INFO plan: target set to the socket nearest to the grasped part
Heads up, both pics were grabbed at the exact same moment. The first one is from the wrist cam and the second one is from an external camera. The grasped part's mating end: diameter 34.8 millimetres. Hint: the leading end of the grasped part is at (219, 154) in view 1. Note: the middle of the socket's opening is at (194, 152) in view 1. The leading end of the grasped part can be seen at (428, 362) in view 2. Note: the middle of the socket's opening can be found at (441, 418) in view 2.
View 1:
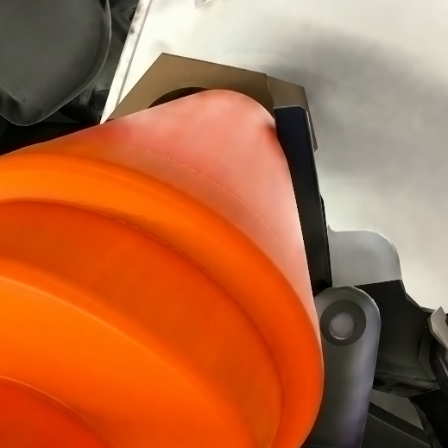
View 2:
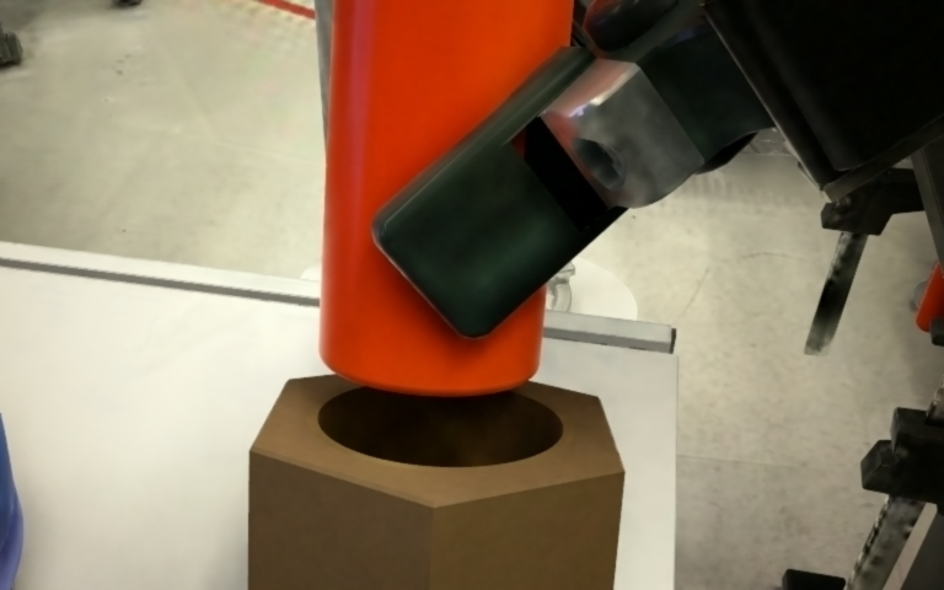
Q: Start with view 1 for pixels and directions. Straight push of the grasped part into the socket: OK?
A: Not yet. Move the grasped part 8.0 mm to the left and 0.9 mm toward the bottom of the picture. Then push it straight in.
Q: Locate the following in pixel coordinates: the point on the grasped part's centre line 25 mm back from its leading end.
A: (205, 177)
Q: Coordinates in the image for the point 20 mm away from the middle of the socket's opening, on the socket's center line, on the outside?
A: (180, 166)
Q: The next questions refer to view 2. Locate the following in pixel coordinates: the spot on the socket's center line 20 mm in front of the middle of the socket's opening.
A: (448, 291)
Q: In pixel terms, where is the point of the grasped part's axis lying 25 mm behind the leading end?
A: (439, 206)
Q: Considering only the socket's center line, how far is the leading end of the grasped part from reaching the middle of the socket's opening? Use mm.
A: 6.5 mm
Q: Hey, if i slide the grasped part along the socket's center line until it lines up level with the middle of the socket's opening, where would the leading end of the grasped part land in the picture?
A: (426, 401)
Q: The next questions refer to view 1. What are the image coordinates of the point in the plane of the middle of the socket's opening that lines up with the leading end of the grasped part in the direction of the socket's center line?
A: (222, 149)
